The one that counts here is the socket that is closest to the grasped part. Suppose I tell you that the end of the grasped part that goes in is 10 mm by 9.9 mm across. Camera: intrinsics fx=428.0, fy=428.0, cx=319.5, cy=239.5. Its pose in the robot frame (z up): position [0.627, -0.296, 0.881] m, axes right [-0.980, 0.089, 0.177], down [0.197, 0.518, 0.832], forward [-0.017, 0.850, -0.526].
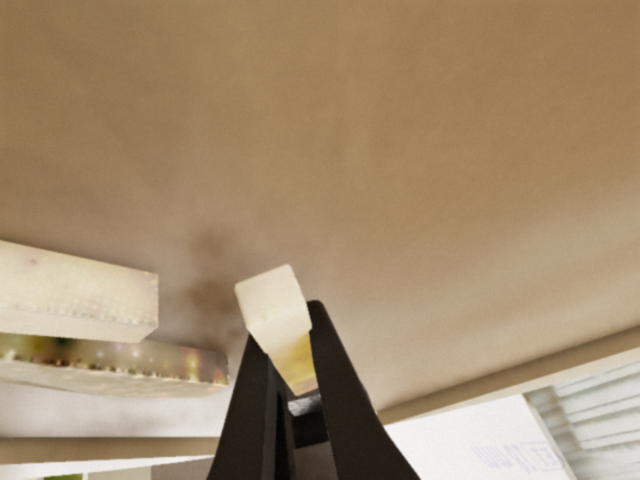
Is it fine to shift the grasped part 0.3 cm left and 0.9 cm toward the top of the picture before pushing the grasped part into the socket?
Not yet. That move goes the wrong way. Swing the grasped part's back end 3° toward the bottom of the picture, pivoting on its leading end. Twist it 12° clockwise, as seen from its back end. Move the grasped part 0.3 cm left and 0.9 cm toward the bottom of the picture. Then push it straight in.
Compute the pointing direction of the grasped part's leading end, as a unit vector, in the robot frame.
[-0.01, 1.00, 0.06]
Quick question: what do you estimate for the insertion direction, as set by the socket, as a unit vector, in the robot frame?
[0.00, 1.00, 0.00]
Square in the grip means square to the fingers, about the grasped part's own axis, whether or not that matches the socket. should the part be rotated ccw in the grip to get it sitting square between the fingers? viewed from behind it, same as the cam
no
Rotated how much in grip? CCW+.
+12°
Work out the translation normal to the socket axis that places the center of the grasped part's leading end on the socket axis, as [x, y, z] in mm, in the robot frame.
[4.2, 0.0, 8.0]
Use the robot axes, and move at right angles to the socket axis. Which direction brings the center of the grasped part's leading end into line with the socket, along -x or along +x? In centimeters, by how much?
0.4 cm +x
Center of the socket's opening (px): (304, 421)
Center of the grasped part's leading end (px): (306, 374)
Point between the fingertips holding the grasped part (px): (290, 320)
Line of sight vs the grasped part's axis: 19°
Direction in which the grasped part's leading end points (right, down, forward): [0.11, 0.56, 0.82]
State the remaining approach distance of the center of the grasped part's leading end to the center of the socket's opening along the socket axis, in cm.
Unclear from nearly end-on: probably 1.9 to 3.4 cm. A look from the side would settle it.
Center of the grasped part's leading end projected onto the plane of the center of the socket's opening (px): (314, 391)
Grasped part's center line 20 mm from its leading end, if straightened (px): (295, 351)
